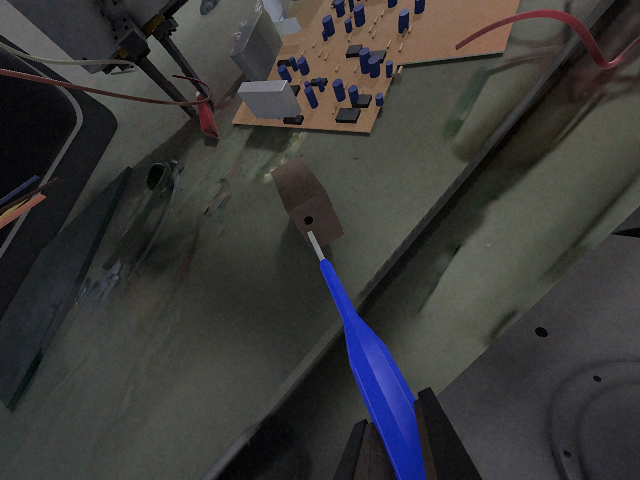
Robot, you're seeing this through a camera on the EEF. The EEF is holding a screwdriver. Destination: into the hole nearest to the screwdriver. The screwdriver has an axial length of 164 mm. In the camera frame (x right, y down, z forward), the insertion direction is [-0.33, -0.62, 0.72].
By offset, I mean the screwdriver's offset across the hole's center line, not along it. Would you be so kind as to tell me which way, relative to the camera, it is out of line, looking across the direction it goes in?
Away from the camera
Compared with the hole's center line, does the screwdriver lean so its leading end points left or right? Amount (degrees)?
Right, 0.5 degrees
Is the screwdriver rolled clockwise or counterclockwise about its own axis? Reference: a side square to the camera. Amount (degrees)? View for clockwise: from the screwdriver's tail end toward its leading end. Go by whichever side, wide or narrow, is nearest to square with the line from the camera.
Hard to tell from this view: somewhere between 0.0 degrees and 31.0 degrees counterclockwise. I'd look again from closer, or from another side.
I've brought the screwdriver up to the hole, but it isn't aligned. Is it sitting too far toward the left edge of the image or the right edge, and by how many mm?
The left edge, 2.5 mm
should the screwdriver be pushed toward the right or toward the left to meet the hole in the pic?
toward the right
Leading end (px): (309, 231)
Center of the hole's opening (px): (308, 220)
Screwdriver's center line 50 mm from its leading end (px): (340, 297)
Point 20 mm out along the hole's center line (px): (318, 240)
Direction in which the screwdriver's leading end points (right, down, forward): [-0.32, -0.62, 0.72]
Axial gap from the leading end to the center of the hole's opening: 6.8 mm
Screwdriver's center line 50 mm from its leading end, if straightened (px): (341, 297)
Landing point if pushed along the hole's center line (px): (306, 225)
